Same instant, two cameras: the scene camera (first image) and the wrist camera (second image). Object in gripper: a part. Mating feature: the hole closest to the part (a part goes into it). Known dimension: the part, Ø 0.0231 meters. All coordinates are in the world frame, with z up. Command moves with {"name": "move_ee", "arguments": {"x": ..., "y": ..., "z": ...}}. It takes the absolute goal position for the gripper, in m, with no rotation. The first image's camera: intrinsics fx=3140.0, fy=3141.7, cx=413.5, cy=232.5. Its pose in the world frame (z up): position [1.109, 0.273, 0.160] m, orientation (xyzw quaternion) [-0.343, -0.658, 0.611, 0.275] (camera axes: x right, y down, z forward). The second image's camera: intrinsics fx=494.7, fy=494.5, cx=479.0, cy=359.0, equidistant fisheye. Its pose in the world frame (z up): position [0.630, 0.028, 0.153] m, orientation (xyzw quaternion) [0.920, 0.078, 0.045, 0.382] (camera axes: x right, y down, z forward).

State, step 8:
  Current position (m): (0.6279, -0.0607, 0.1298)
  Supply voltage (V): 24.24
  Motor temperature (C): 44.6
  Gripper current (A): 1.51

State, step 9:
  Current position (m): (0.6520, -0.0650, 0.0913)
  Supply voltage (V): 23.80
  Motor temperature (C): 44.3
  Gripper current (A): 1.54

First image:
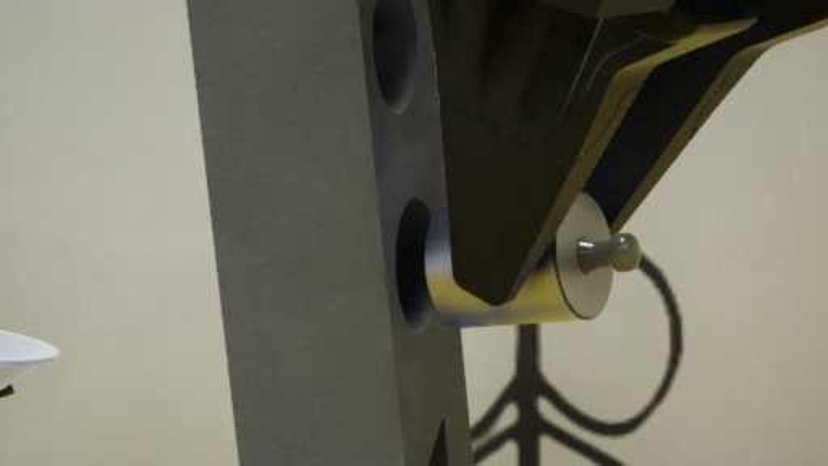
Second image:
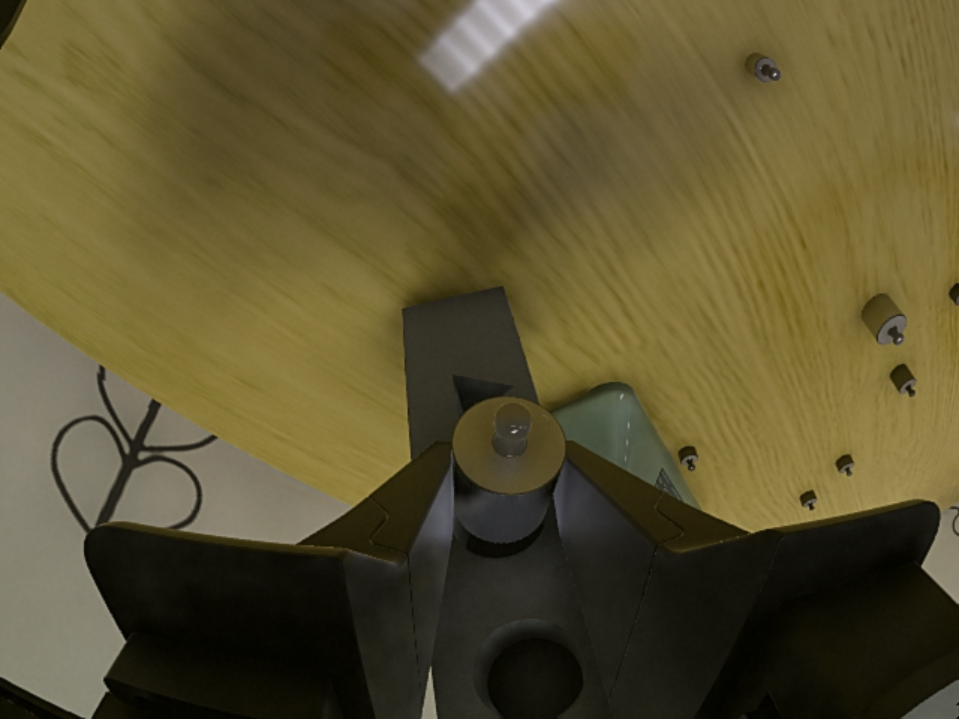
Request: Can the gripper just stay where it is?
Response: {"name": "move_ee", "arguments": {"x": 0.6520, "y": -0.0650, "z": 0.0913}}

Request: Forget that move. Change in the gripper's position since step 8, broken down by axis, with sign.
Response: (0.0241, -0.0043, -0.0385)

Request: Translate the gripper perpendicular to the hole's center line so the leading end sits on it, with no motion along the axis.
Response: {"name": "move_ee", "arguments": {"x": 0.6505, "y": -0.0655, "z": 0.0913}}
